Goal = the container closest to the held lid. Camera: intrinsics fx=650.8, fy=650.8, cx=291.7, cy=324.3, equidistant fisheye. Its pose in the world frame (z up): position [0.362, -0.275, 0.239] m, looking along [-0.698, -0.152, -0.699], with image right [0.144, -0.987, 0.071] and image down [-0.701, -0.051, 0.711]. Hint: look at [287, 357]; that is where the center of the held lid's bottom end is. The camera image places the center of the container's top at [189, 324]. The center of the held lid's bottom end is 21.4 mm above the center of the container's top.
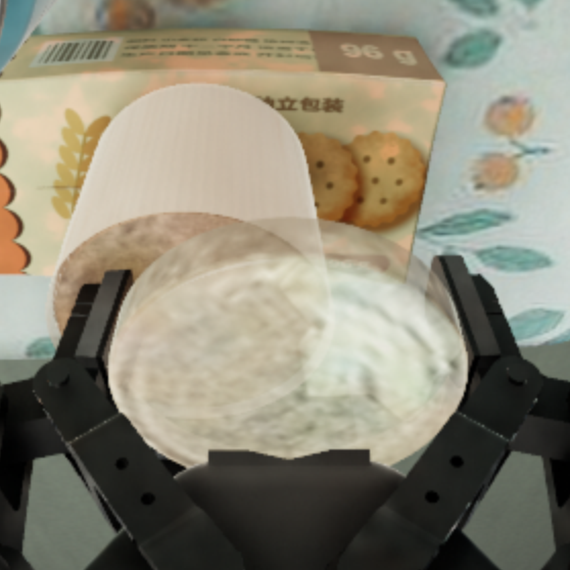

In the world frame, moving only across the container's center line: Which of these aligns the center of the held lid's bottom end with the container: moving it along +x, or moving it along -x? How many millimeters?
12.4 mm -x
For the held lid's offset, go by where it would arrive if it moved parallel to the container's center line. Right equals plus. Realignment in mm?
-24.5 mm
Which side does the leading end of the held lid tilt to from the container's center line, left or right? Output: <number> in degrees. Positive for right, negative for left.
3
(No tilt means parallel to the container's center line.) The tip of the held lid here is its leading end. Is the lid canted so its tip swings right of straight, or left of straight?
Right
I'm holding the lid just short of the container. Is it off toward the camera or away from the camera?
It's off toward the camera.
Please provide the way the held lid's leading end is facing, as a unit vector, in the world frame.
[0.01, -0.06, -1.00]
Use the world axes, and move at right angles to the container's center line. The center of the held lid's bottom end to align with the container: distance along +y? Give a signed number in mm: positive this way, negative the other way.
23.5
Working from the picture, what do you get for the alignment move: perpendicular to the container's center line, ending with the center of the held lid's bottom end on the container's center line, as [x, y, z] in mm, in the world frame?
[-12.4, 23.5, 0.0]
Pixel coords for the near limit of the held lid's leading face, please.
[298, 217]
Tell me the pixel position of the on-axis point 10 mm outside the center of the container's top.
[188, 352]
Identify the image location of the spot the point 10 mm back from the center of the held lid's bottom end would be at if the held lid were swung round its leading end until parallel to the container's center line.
[290, 390]
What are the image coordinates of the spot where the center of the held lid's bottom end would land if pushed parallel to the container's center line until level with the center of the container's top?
[282, 295]
